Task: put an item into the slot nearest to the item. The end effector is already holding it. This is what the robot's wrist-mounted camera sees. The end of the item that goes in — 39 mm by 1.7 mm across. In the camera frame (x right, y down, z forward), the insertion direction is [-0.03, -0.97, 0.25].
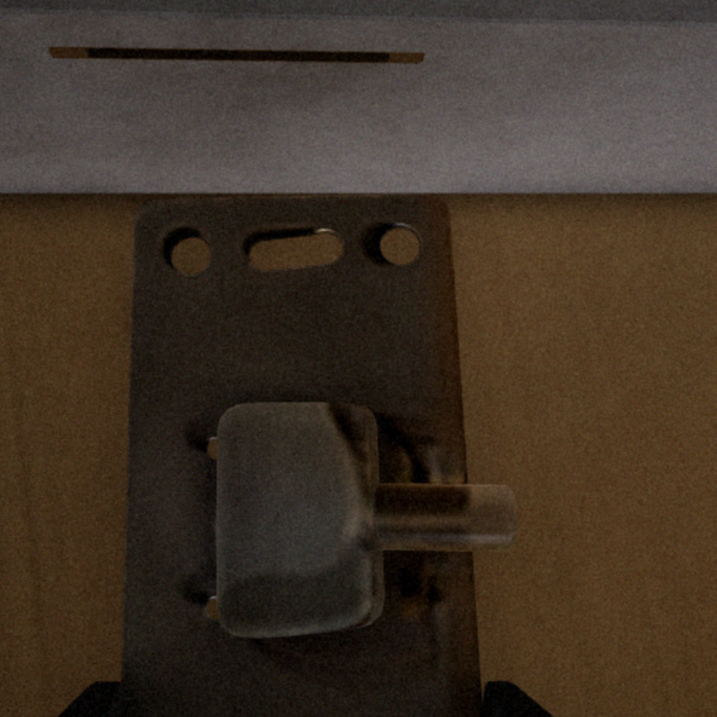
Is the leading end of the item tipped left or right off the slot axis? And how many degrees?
0°
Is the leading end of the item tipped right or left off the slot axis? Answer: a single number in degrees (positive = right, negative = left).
0
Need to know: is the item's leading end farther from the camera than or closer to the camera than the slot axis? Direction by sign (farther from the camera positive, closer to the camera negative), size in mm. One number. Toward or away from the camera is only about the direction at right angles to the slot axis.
-3.9
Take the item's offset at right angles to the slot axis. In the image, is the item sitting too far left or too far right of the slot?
Right
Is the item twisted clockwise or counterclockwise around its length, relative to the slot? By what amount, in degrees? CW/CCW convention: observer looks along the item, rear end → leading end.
Counterclockwise, 6°
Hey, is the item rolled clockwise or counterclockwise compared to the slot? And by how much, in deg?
Counterclockwise, 6°
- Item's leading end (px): [290, 194]
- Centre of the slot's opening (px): [240, 55]
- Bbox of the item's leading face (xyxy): [136, 186, 442, 202]
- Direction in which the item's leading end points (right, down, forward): [-0.04, -0.97, 0.26]
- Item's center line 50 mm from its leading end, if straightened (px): [297, 620]
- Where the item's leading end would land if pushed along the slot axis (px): [287, 41]
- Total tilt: 0°
